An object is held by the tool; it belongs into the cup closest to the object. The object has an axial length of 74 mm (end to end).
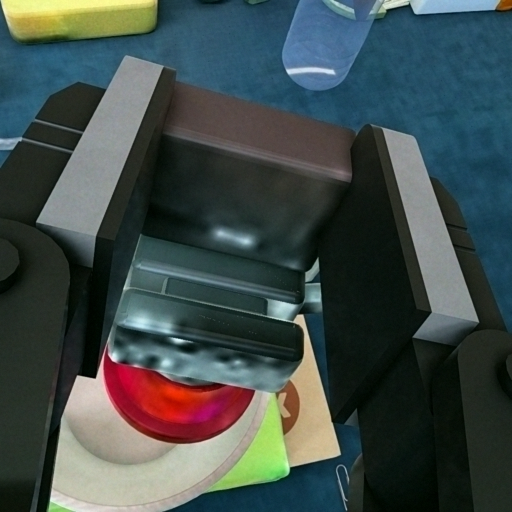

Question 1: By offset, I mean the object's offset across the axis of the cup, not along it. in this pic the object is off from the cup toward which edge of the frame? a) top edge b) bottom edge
b
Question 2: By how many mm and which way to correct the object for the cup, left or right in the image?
11 mm left
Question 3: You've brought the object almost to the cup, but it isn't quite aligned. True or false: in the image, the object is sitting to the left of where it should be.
False
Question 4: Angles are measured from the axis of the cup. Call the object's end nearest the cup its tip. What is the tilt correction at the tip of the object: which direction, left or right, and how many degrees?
Right, 4.8°
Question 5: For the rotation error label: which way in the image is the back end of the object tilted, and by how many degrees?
Right, 4.8°
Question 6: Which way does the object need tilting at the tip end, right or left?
Right
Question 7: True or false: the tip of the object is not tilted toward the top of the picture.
True
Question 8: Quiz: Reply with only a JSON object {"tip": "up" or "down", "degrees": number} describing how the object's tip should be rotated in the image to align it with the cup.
{"tip": "up", "degrees": 17.5}
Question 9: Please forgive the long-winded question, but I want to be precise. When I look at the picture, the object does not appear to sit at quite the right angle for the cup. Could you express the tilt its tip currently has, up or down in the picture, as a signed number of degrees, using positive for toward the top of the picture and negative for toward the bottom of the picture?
-17.5°
